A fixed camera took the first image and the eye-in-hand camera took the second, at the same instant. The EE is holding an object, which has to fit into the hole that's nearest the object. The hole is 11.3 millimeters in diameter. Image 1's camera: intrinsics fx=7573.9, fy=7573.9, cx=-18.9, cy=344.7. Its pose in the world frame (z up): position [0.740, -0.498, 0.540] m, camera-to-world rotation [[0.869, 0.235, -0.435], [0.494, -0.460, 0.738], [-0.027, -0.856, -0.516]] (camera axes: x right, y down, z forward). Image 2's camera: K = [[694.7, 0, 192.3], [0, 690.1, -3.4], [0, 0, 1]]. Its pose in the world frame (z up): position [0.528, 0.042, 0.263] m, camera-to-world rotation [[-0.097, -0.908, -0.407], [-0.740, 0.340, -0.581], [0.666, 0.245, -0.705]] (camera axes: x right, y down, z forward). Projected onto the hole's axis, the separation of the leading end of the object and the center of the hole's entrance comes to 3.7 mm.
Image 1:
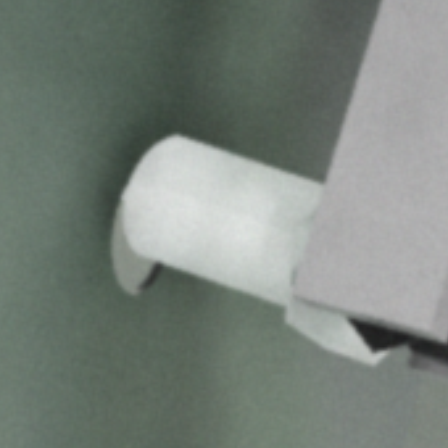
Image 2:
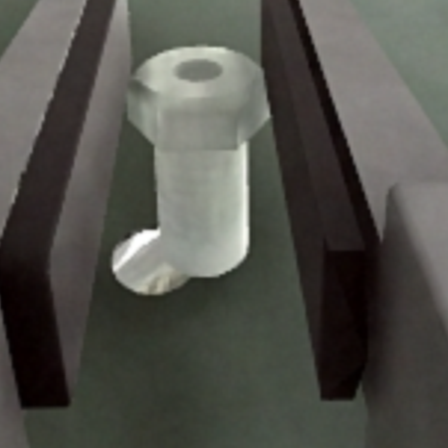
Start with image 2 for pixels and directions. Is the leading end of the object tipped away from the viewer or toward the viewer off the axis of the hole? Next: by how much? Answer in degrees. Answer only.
toward, 9°
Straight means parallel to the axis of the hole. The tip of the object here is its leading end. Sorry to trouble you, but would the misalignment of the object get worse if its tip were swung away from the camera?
No
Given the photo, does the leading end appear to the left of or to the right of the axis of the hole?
right
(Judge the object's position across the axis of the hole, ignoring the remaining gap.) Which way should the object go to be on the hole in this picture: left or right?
left
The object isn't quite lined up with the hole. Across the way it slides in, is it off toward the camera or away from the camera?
toward
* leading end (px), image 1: (154, 193)
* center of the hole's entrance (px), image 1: (142, 230)
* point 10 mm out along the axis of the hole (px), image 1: (242, 246)
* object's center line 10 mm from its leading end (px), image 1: (250, 226)
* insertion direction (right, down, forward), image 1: [-0.86, -0.15, 0.48]
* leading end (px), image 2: (204, 249)
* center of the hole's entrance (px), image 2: (155, 257)
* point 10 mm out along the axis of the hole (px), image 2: (150, 201)
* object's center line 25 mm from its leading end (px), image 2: (197, 70)
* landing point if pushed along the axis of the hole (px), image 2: (204, 269)
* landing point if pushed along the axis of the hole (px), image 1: (117, 187)
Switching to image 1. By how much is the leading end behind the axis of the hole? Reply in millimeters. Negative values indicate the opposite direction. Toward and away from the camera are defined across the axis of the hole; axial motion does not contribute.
-5.9
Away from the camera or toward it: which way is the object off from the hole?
toward
